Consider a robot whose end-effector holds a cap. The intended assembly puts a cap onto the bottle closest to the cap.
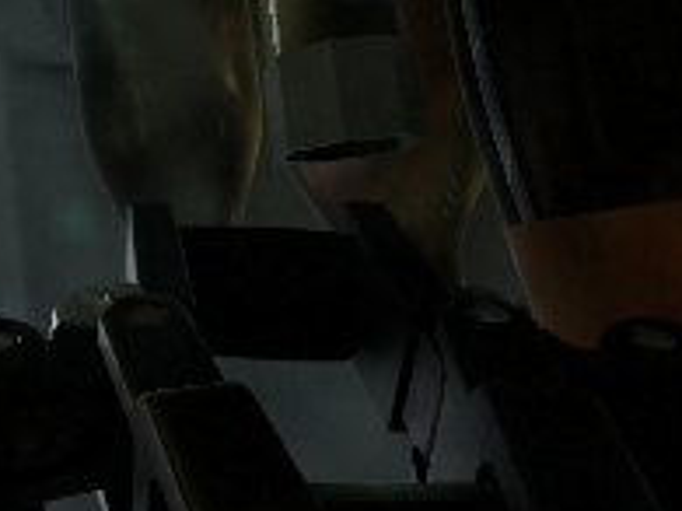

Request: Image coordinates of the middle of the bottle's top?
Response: [349, 151]
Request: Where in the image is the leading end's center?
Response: [265, 230]
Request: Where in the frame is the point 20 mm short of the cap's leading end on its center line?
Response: [260, 354]
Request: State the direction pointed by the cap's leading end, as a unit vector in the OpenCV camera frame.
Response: [0.05, -1.00, 0.04]
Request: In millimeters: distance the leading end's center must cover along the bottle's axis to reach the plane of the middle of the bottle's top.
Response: 12.1 mm
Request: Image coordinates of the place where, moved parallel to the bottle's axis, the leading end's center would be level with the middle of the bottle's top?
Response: [255, 157]
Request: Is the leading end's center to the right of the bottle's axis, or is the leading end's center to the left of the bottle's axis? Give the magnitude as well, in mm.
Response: Left, 15.3 mm
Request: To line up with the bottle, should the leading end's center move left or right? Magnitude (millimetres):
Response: Right, 15.3 mm
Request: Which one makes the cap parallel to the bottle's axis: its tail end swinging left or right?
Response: Right
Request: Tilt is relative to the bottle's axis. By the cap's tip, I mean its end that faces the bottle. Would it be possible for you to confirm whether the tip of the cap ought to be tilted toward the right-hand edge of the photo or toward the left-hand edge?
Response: It ought to be tilted toward the left-hand edge.
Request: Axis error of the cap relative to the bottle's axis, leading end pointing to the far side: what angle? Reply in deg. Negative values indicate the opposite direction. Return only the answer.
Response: -0.5
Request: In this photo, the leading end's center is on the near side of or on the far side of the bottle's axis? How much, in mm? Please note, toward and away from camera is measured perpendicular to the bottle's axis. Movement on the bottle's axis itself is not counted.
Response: Can't tell exactly from this view: somewhere between 23.0 mm to the near side and 4.0 mm to the near side. A closer look or another angle would help.
